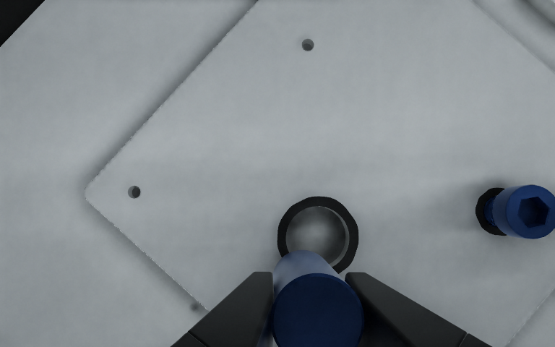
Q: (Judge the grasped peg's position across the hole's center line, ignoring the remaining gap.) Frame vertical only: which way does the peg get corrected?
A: Toward the top
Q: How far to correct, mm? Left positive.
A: -4.2 mm
